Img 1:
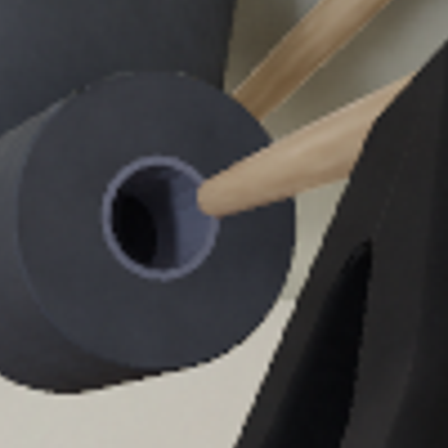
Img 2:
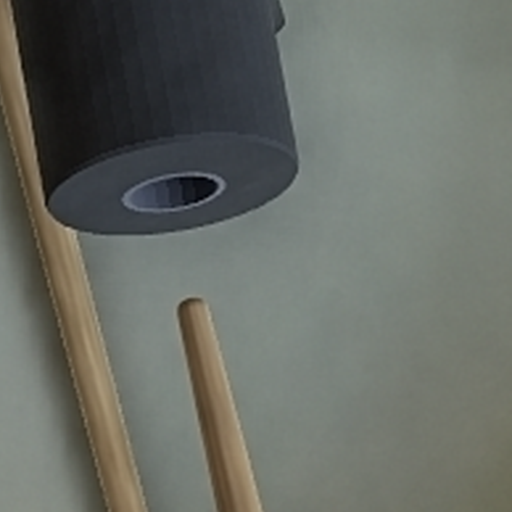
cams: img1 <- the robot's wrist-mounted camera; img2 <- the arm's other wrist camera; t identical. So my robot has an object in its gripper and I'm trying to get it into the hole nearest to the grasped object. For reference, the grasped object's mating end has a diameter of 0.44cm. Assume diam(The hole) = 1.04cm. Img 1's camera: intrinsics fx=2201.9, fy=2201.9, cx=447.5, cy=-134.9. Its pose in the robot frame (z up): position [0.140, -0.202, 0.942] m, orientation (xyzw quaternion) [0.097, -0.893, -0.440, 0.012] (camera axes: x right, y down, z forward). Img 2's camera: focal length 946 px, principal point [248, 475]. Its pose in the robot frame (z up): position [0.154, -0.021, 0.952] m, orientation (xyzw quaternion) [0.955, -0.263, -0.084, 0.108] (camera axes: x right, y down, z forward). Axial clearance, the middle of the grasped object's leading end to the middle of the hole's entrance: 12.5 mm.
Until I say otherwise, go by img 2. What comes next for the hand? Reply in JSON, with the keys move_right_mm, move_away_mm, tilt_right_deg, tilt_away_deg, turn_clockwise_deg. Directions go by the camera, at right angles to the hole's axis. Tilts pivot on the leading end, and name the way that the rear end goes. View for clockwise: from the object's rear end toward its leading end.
{"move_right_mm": 0.4, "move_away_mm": -0.1, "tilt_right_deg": -3, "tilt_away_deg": 3, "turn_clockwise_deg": 0}
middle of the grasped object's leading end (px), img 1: [211, 199]
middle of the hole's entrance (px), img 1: [160, 217]
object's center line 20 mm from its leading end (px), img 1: [283, 169]
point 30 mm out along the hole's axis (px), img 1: [283, 167]
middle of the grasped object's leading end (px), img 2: [189, 299]
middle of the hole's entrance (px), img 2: [174, 193]
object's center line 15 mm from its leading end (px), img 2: [219, 424]
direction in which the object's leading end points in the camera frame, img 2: [-0.23, -0.97, 0.09]
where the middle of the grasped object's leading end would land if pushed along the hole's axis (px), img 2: [171, 194]
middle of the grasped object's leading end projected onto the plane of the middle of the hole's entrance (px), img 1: [164, 218]
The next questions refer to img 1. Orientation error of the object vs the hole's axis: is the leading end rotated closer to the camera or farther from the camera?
farther
